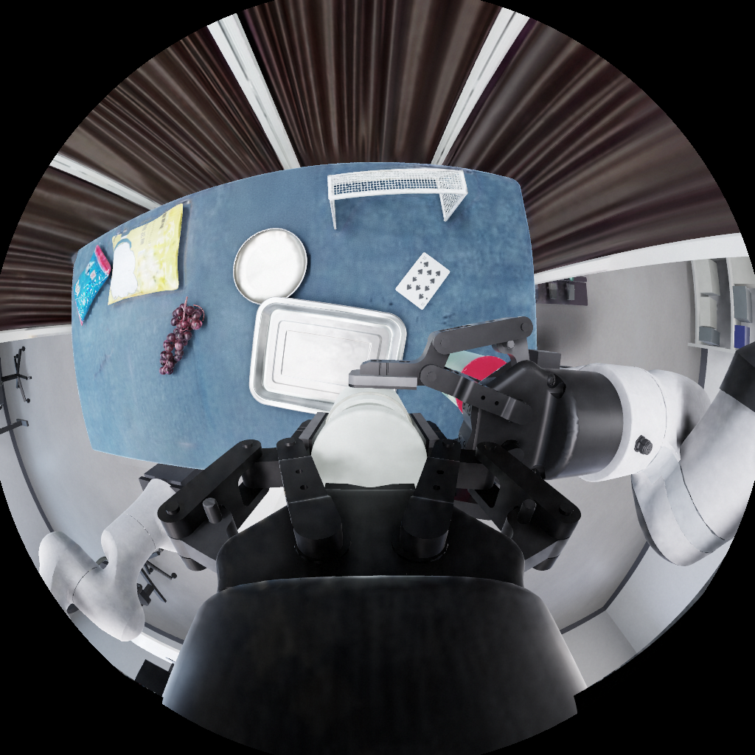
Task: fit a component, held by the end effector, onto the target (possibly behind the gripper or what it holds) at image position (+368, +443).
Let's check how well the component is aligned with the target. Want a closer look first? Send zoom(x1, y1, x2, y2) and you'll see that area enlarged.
zoom(280, 370, 440, 530)
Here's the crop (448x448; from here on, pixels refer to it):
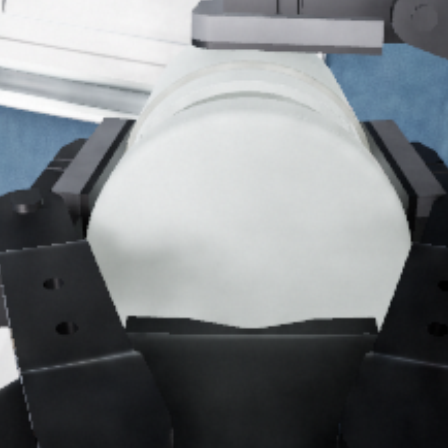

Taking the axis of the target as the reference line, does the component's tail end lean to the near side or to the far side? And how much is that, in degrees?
5° to the near side

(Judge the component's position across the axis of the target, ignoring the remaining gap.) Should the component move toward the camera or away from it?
toward

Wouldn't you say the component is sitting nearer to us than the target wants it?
No

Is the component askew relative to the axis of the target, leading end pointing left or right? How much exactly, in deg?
0°
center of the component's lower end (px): (248, 247)
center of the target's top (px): (248, 204)
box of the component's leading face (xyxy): [95, 97, 400, 375]
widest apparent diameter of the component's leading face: 305 px
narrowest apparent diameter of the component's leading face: 278 px
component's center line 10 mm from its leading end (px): (248, 271)
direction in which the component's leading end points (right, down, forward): [-0.03, -0.10, 0.99]
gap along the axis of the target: 5 mm
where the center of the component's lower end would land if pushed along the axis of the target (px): (248, 233)
